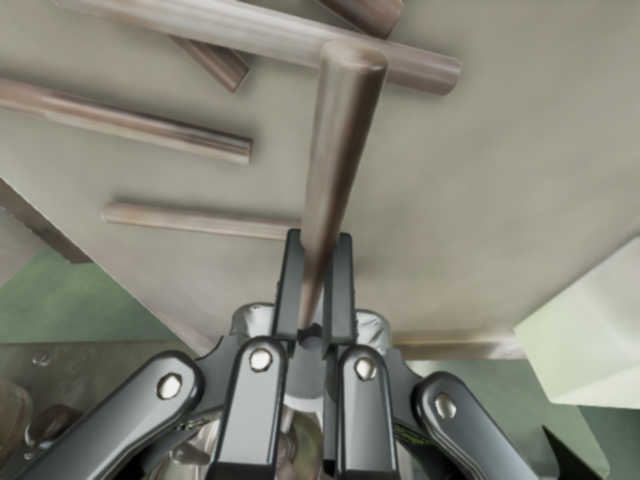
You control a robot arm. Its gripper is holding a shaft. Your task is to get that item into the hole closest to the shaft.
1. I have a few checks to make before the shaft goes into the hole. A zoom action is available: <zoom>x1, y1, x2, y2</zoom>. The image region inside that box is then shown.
<zoom>220, 260, 350, 390</zoom>
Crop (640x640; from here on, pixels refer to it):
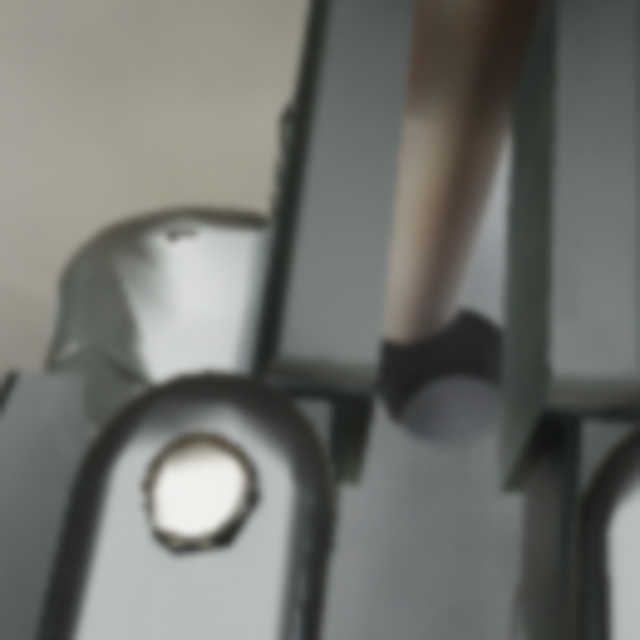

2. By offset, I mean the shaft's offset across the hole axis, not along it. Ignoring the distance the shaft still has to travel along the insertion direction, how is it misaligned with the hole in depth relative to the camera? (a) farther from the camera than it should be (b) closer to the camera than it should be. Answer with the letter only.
a

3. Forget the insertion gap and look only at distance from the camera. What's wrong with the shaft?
Too far from the camera.

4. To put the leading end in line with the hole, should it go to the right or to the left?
right

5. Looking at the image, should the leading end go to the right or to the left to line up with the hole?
right

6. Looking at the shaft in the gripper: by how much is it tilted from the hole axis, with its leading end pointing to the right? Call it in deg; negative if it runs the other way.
-8

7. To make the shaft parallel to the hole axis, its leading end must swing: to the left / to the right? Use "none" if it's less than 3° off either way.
right

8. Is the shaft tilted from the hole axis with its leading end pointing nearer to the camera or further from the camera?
further
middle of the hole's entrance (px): (447, 372)
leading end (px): (405, 291)
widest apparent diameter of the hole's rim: 142 px
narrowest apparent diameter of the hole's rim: 133 px
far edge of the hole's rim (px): (435, 307)
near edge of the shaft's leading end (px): (413, 346)
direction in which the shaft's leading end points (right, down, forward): [-0.13, 0.60, 0.79]
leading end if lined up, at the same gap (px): (440, 326)
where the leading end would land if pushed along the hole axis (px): (414, 337)
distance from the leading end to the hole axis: 6 mm
